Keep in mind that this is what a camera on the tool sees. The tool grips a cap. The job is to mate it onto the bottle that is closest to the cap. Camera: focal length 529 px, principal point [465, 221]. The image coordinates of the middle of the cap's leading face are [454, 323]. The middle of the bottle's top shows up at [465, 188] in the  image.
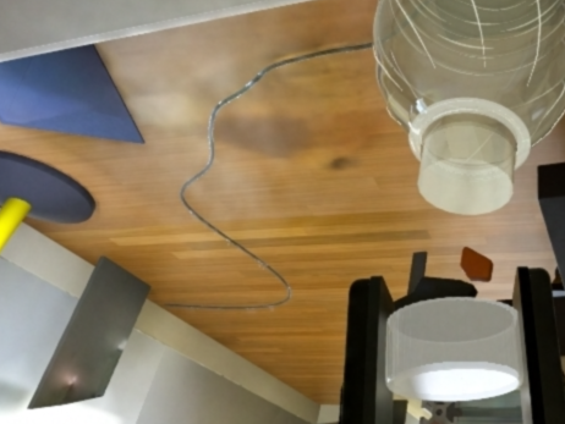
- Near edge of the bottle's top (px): [468, 157]
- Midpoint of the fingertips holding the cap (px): [452, 286]
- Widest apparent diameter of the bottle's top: 96 px
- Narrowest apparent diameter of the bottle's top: 57 px
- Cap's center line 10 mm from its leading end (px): [455, 369]
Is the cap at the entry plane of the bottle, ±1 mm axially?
No
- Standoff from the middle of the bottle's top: 34.7 mm
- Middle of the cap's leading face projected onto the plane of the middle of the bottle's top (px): [466, 192]
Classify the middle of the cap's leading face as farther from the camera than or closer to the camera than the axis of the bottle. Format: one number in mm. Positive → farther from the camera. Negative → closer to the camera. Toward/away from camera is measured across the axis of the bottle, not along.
1.8
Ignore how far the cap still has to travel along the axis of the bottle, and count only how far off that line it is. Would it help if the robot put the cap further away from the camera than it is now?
No
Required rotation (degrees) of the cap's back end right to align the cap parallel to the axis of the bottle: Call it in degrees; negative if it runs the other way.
-7
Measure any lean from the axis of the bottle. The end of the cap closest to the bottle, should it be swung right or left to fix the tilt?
It should be swung right.
